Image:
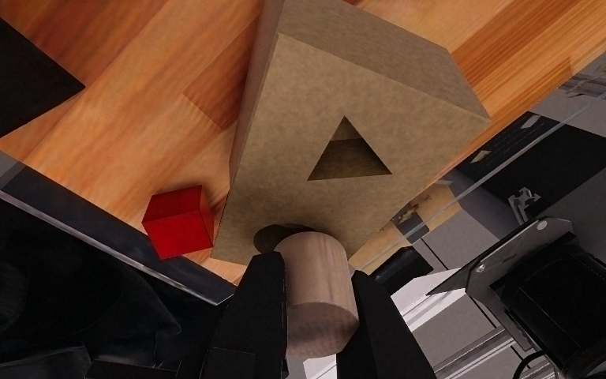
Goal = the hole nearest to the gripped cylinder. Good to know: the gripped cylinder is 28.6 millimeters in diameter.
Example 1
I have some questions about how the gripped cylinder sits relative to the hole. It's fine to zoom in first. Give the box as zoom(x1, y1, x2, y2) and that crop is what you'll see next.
zoom(220, 199, 400, 379)
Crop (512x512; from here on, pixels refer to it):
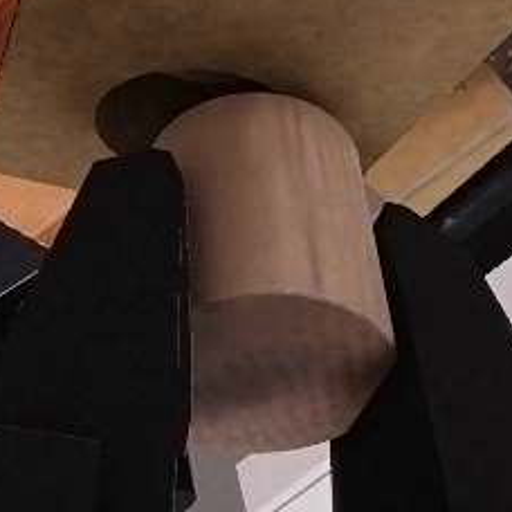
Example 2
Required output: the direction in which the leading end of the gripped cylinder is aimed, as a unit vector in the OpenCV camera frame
[-0.02, -0.53, 0.85]
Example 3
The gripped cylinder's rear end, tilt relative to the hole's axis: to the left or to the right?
Right
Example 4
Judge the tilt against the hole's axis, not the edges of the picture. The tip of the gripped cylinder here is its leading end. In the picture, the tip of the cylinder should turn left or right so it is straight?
right
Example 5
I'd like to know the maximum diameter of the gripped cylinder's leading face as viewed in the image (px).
212
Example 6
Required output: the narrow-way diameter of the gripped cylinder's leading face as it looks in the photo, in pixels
154
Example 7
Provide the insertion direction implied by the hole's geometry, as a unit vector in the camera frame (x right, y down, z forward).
[0.05, -0.74, 0.67]
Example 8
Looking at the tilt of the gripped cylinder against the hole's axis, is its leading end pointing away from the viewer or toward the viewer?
Away
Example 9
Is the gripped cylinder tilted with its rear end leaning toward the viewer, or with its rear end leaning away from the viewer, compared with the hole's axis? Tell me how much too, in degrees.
16° toward
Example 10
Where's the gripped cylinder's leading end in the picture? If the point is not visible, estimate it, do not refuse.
(252, 172)
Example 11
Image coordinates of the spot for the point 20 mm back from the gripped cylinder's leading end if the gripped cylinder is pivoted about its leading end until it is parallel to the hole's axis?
(247, 323)
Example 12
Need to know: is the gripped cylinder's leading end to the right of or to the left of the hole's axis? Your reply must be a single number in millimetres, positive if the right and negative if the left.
8
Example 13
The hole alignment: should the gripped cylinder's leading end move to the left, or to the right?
Left
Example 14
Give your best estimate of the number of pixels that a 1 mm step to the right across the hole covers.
7.1
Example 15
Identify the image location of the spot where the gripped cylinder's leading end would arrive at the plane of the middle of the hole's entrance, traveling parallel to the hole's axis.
(254, 131)
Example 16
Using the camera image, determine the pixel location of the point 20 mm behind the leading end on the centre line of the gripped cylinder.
(259, 299)
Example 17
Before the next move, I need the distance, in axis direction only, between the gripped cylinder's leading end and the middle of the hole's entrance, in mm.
6
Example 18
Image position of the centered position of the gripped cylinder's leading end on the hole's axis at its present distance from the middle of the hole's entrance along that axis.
(195, 171)
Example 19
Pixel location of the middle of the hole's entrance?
(198, 130)
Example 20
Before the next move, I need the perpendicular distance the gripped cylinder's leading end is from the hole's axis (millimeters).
8
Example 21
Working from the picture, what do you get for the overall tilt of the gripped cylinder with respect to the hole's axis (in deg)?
17
